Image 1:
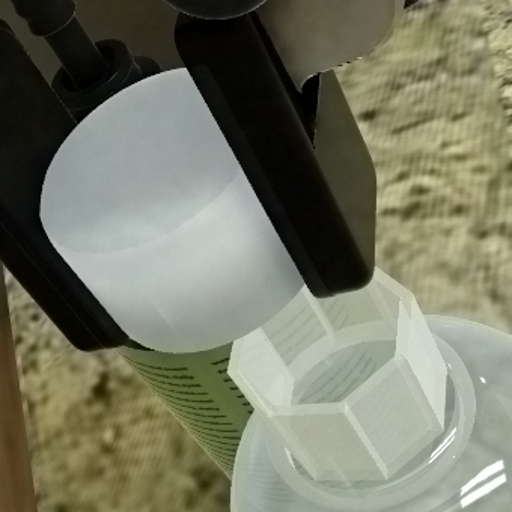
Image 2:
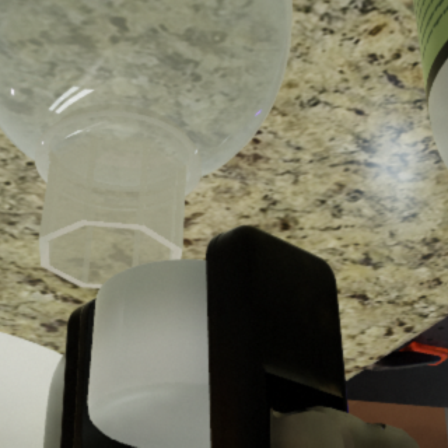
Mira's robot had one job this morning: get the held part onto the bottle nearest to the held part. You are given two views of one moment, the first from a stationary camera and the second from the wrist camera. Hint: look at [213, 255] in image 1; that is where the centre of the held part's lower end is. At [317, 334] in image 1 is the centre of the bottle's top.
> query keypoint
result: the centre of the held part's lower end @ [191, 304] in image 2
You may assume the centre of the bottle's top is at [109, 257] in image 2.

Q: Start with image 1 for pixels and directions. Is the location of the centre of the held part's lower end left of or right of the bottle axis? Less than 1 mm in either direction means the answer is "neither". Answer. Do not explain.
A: Left
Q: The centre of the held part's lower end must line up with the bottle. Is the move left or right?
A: Right
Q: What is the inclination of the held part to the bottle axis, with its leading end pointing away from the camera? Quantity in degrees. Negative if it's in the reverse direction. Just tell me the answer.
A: 0
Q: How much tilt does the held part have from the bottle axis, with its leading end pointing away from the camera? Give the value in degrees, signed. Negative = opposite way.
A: 0
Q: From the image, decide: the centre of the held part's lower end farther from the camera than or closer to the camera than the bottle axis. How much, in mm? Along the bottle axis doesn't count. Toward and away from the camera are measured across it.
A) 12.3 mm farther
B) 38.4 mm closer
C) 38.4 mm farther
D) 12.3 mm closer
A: A
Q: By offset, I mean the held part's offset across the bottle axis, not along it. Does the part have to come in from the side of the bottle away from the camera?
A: Yes
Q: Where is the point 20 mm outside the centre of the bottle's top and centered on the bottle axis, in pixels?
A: [252, 225]
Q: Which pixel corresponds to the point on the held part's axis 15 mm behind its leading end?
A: [157, 173]
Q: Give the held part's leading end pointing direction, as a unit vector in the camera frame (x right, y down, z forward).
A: [0.47, 0.59, 0.66]
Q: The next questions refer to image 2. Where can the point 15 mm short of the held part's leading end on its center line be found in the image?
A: [188, 398]
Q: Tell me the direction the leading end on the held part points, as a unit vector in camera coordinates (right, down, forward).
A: [0.00, -0.84, 0.55]
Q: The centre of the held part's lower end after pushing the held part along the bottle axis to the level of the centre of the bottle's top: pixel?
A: [193, 255]
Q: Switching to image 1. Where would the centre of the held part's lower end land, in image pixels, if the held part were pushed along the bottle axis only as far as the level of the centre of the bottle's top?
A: [241, 296]
